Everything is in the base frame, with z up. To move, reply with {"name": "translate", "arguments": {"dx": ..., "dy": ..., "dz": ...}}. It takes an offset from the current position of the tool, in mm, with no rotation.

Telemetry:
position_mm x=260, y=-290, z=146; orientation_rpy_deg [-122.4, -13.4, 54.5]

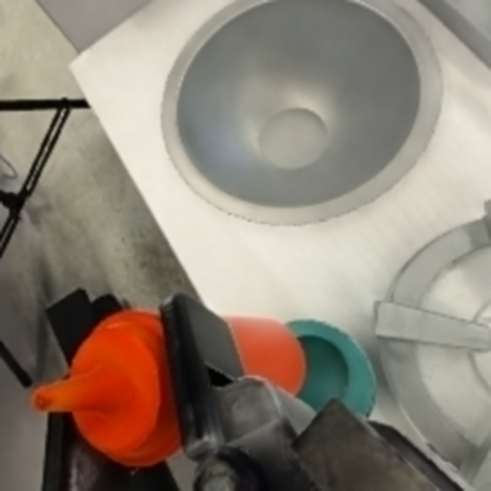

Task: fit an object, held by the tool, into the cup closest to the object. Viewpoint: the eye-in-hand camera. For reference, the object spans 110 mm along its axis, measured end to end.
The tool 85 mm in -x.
{"name": "translate", "arguments": {"dx": -85, "dy": 0, "dz": 0}}
